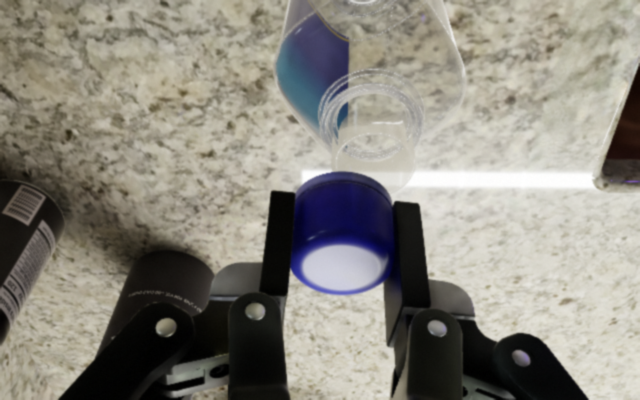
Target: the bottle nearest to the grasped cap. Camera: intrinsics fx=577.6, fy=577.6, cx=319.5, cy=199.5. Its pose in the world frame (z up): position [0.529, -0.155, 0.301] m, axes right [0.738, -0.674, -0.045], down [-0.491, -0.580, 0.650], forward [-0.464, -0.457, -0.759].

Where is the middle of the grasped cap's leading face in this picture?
(342, 207)

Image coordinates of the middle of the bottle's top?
(373, 165)

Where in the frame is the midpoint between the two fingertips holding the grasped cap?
(341, 218)

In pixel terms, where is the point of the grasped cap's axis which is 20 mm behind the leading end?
(341, 259)

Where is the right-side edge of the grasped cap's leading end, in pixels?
(392, 207)

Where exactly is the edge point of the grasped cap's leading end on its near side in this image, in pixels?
(340, 170)

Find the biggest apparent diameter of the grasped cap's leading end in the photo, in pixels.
101 px

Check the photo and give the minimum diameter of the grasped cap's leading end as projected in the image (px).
70 px

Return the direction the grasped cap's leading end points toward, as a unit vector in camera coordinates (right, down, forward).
[0.03, -0.71, 0.70]

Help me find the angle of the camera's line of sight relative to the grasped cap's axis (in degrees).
46°

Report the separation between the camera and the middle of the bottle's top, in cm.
17.4 cm

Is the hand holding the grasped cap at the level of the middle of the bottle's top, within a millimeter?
no

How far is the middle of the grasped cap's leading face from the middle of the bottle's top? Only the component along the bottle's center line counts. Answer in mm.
6.4 mm

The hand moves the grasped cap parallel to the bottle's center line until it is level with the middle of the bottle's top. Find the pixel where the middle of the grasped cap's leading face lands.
(342, 194)

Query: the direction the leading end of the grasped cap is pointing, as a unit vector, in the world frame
[0.05, 0.07, -1.00]

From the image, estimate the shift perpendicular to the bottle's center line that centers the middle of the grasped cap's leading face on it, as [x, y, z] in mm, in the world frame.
[14.6, 2.6, 0.0]

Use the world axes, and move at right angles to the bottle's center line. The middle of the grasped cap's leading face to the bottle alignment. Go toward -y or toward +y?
+y

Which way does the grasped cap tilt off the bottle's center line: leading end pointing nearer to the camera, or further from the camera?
nearer

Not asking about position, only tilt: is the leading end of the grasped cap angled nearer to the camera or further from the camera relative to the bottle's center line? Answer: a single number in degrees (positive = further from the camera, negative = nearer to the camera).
-5

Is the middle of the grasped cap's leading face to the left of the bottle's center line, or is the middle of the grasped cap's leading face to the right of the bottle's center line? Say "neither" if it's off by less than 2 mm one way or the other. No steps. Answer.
left

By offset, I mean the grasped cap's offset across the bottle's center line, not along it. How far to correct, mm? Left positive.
-9.5 mm

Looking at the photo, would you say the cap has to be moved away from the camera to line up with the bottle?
No

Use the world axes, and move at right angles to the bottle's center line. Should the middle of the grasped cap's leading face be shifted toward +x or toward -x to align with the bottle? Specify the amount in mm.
+x, 14.6 mm

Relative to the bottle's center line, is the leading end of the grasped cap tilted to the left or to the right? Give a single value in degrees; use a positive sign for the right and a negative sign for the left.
0
